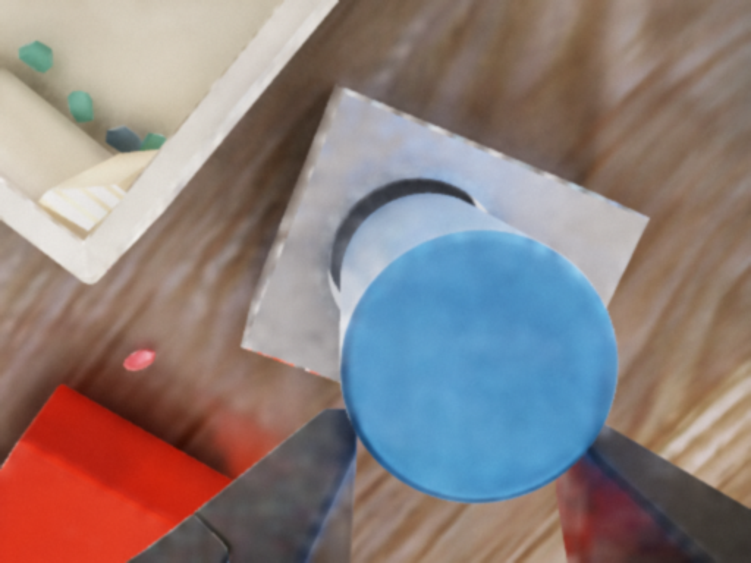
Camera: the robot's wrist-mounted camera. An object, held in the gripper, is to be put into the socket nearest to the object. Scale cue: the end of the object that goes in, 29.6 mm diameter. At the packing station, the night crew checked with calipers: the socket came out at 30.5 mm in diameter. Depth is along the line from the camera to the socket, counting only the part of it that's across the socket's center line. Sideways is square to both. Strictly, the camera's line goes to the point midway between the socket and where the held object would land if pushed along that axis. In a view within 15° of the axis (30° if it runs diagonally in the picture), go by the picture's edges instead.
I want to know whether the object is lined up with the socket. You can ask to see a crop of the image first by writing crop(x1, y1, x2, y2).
crop(190, 120, 620, 550)
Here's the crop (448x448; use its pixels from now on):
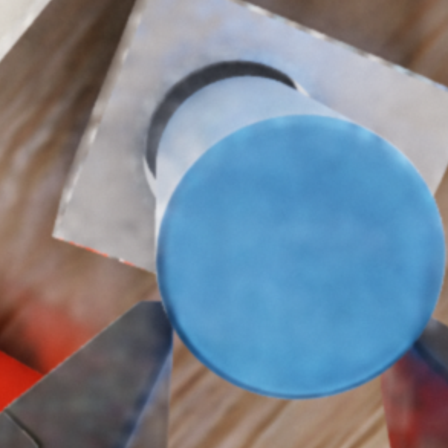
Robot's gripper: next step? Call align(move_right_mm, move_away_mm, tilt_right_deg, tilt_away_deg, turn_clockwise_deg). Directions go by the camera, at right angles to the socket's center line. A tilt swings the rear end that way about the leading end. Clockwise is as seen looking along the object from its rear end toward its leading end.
align(-0.5, -2.4, -1, 5, 0)
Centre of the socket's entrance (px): (235, 152)
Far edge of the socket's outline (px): (276, 229)
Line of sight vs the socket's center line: 15°
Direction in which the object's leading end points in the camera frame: [-0.04, -0.16, 0.99]
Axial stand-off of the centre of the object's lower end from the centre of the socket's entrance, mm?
Unclear from nearly end-on: roughly 0 to 7 mm. A side view would help.
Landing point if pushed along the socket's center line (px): (244, 163)
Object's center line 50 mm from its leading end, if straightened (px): (305, 272)
